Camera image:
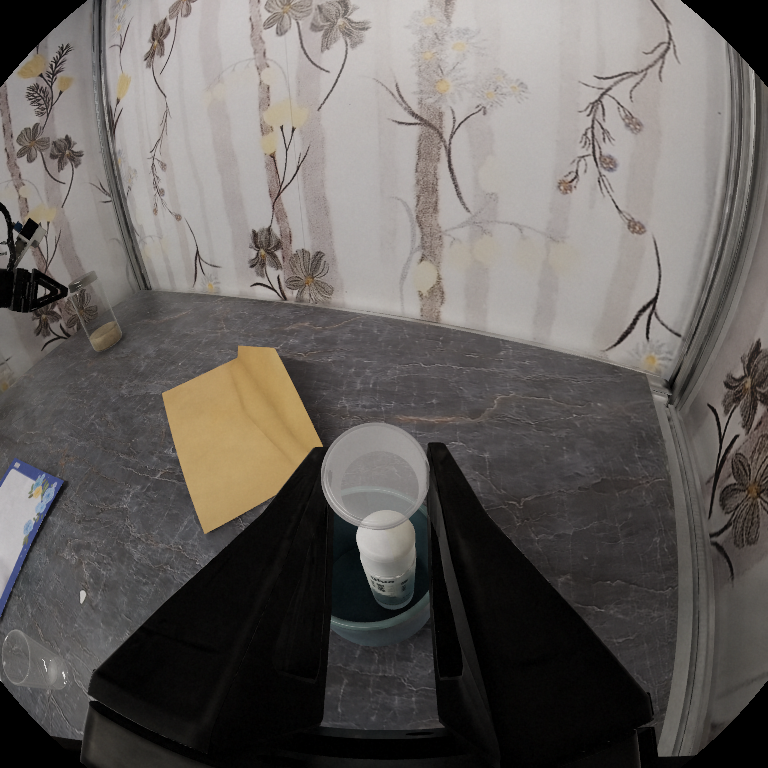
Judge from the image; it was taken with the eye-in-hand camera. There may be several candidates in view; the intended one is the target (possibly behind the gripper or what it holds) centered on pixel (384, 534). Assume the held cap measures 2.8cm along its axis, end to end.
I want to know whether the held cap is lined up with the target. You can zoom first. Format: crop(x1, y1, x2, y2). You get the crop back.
crop(250, 330, 470, 550)
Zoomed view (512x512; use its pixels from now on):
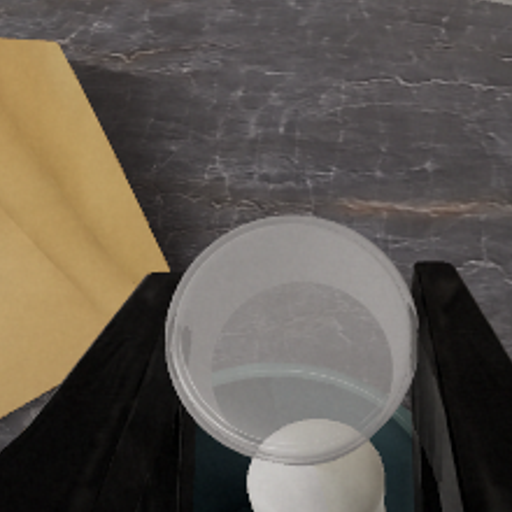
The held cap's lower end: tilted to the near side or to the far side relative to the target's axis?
far side
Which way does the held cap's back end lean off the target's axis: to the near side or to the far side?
near side
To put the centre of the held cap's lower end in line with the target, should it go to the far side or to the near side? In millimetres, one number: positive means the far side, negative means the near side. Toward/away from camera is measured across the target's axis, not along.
0
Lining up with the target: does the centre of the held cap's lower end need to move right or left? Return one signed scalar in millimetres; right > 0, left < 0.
0
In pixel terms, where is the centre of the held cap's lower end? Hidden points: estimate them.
(301, 369)
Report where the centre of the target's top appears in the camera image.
(313, 474)
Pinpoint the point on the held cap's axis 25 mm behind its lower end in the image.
(291, 338)
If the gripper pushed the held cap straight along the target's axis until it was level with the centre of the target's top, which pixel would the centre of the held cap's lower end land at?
(314, 472)
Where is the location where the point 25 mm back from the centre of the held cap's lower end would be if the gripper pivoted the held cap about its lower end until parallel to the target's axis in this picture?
(286, 243)
